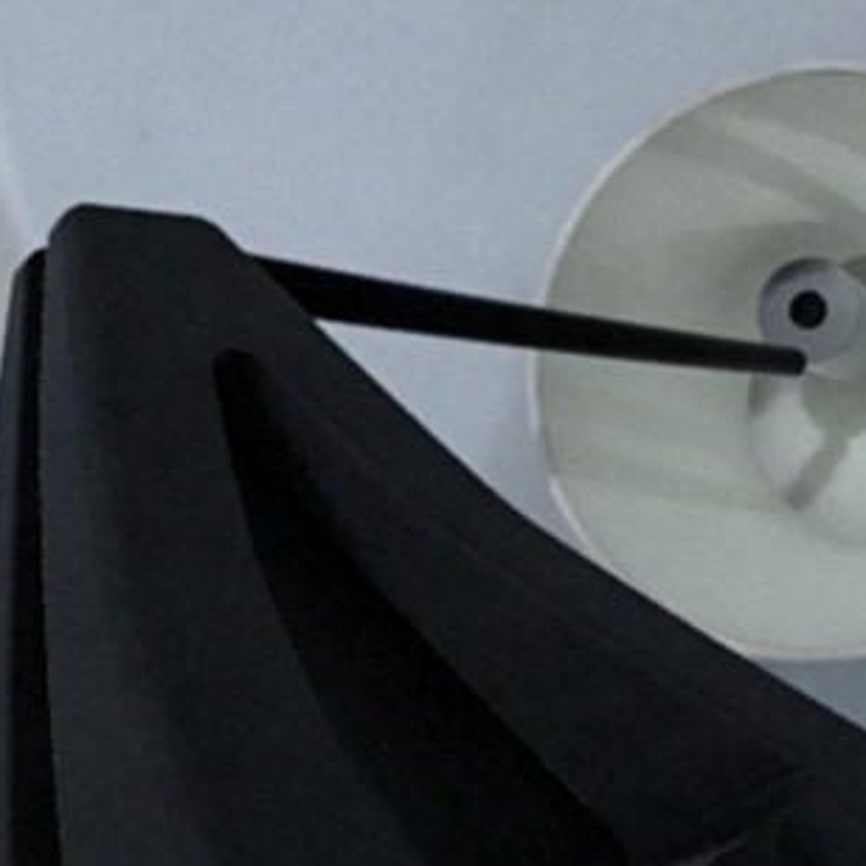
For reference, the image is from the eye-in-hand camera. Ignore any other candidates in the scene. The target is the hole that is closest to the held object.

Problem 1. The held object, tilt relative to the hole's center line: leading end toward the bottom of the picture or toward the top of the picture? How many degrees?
Up, 1 deg

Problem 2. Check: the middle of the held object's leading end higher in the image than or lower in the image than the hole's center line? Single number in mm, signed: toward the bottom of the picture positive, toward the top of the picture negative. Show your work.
Leading end at (792, 362), hole at (808, 309)
Gap along the axis ≈ 3.9 mm
Pushed straight in, it lands at (798, 365)
Its miss has a component of 54.1 px toward the bottom of the picture
Scale that way ≈ 6.48 px/mm
Offset = 54.1 / 6.48 = 8.3 mm
Final answer: +8.3

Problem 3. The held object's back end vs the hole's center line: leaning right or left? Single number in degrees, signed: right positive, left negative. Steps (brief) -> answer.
Leading end at (792, 362)
50 mm back along its center line: (609, 338)
If it were straight, that would be at (693, 323)
The difference has a component of 87.9 px left
At about 8.32 px/mm, that's 87.9 / 8.32 = 10.6 mm
Its back end leans asin(10.6 / 50) = 12° that way, so its leading end points right
Final answer: -12
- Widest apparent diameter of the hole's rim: 41 px
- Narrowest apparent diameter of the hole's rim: 38 px
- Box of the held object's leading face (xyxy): [778, 347, 807, 378]
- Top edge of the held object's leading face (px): (791, 346)
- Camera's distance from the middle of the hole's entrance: 19.3 cm
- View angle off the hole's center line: 14 deg
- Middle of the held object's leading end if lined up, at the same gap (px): (802, 306)
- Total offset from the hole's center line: 8.6 mm
